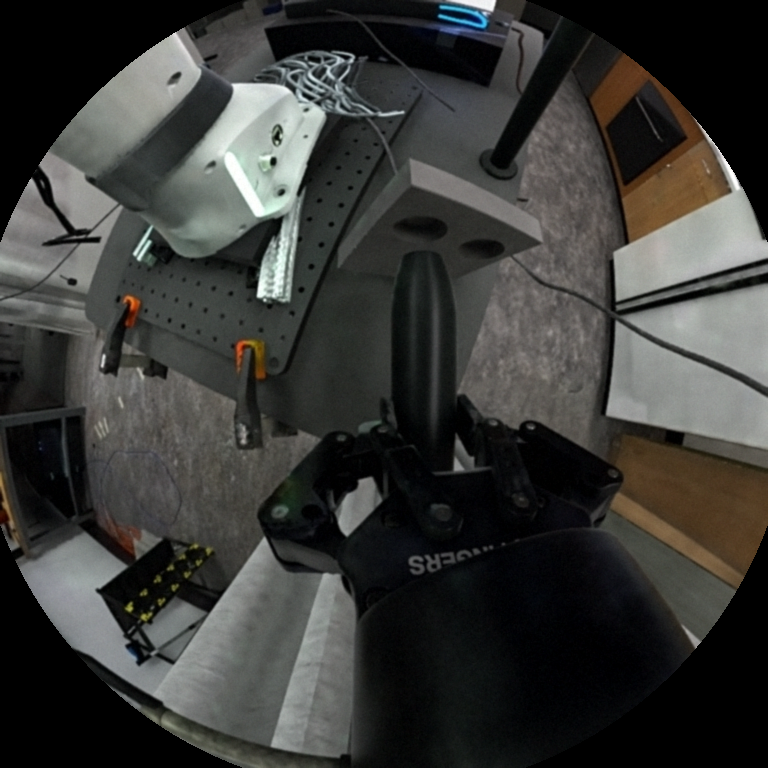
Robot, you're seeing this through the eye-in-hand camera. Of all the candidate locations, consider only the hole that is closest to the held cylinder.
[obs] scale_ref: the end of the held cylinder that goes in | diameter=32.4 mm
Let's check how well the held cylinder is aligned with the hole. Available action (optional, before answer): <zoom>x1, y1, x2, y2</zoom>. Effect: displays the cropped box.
<zoom>280, 170, 560, 450</zoom>
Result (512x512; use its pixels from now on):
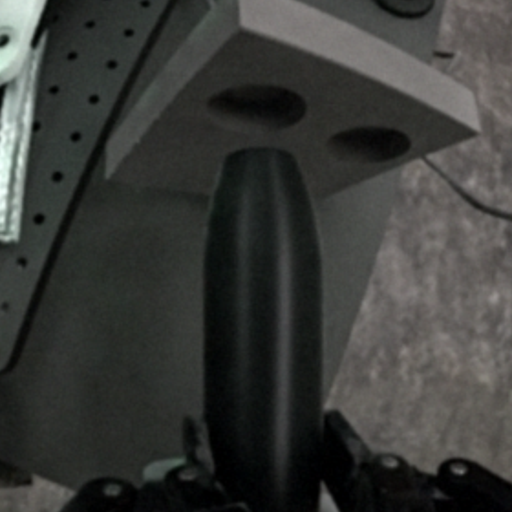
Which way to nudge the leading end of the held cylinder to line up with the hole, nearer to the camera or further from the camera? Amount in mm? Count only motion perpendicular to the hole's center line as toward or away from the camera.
further, 2.5 mm
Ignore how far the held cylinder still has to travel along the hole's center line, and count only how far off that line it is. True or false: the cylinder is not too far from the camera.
True
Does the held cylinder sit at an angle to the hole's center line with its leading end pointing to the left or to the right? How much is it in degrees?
right, 1°
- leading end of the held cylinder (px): (259, 157)
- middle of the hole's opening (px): (255, 110)
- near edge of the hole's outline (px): (253, 83)
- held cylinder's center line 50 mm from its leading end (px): (263, 305)
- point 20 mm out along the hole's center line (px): (258, 160)
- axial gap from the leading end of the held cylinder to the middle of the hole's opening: 19.9 mm
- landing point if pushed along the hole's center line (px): (257, 107)
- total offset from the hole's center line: 2.5 mm
